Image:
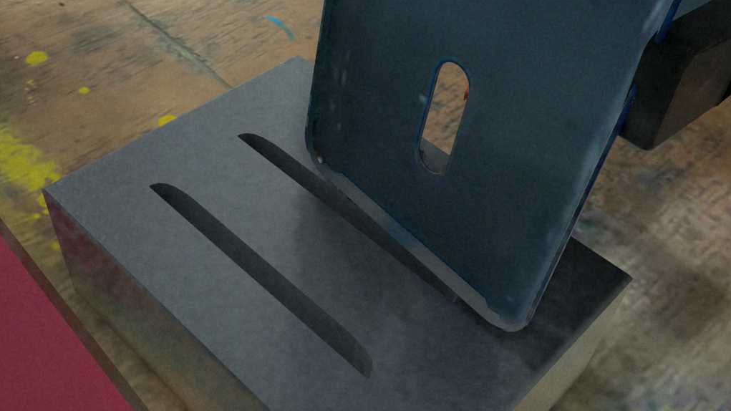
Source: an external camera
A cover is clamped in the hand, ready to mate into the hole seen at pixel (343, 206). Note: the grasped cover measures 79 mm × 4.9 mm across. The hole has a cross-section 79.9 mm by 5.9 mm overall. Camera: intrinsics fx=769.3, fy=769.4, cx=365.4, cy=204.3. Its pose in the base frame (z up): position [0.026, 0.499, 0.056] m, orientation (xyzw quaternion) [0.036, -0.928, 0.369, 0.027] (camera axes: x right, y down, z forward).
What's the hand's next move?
Tilt the cover's tail end 5° to the left and 7° toward the viewer, pivoting on its leading end. Turn it 6° anticlockwise, as seen from its tail end. Shift the cover 16 mm to the left and 12 mm away from the viewer. Then guide it straight in.
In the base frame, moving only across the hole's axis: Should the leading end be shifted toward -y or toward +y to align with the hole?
-y
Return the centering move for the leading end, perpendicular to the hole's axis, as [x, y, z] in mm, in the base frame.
[15.7, -12.5, 0.0]
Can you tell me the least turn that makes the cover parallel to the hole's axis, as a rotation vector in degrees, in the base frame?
[-6, 5, 0]
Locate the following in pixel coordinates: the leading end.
(403, 238)
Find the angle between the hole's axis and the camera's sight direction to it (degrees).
43°
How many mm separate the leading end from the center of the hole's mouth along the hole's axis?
4 mm
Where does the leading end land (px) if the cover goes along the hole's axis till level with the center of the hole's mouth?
(401, 248)
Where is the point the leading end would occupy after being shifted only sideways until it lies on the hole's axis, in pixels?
(344, 197)
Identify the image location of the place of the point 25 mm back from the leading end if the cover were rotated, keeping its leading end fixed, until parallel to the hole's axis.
(415, 166)
